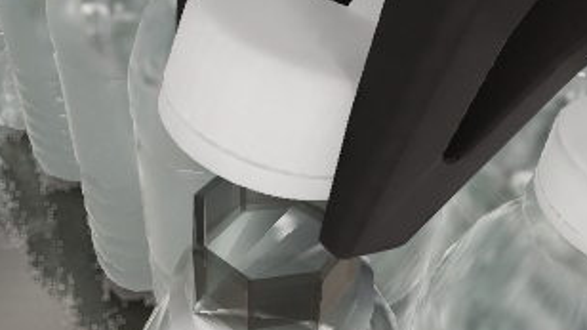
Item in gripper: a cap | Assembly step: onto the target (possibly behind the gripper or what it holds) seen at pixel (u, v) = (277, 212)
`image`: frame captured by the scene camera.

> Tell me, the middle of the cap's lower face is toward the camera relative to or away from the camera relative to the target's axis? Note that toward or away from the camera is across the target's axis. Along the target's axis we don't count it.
Away
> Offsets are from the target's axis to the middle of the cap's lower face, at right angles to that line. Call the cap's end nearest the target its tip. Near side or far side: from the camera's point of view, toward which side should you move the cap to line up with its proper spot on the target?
Near side
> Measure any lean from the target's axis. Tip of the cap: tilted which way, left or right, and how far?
15.8° to the left
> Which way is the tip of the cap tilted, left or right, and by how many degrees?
Left, 15.8 degrees
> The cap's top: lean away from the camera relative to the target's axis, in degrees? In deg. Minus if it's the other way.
11.7
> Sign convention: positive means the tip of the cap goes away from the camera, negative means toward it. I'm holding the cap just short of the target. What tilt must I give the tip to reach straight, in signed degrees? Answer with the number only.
11.7
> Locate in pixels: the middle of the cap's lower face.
(274,126)
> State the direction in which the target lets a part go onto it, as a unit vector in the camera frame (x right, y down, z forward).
[-0.09, 0.85, 0.53]
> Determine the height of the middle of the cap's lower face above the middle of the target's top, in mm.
13.9 mm
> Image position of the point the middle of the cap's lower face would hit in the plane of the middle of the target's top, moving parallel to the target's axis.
(272,202)
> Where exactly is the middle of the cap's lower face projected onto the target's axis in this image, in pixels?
(279,135)
